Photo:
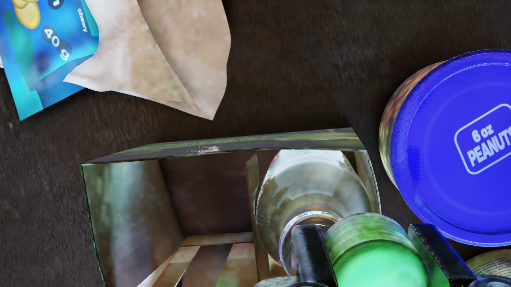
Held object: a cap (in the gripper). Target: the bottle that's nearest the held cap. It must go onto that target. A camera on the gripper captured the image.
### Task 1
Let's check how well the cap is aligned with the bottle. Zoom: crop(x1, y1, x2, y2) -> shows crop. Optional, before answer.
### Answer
crop(230, 27, 490, 287)
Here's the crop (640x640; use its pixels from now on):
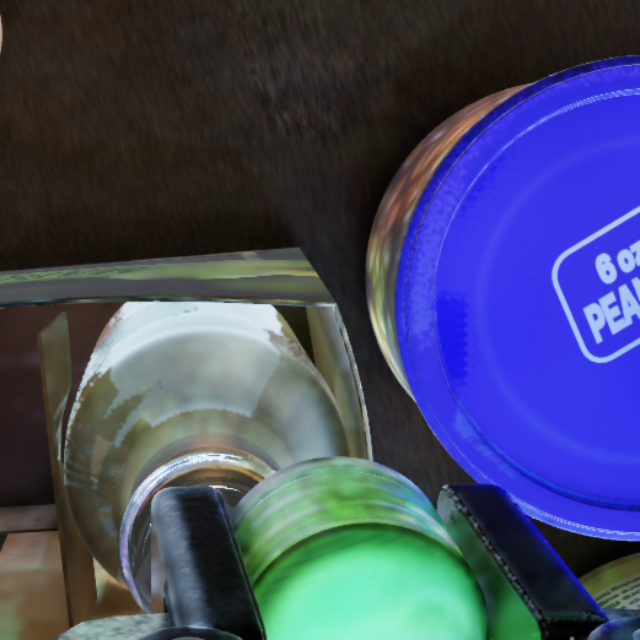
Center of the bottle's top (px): (220, 588)
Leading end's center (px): (330, 564)
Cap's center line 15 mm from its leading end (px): (357, 629)
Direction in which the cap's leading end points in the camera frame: [-0.01, -0.26, 0.97]
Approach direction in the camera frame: [0.07, -0.10, 0.99]
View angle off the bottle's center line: 17°
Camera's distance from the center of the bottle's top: 18.5 cm
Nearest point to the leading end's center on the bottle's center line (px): (224, 625)
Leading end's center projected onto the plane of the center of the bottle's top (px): (318, 531)

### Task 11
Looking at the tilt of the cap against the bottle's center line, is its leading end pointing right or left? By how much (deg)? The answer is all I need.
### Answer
Left, 2°

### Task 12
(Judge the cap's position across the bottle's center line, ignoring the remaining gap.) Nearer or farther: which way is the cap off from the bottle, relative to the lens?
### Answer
Nearer

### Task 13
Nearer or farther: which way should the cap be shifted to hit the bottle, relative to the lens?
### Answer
Farther

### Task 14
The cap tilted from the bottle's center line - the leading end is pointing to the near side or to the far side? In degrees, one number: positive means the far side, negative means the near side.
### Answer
-10
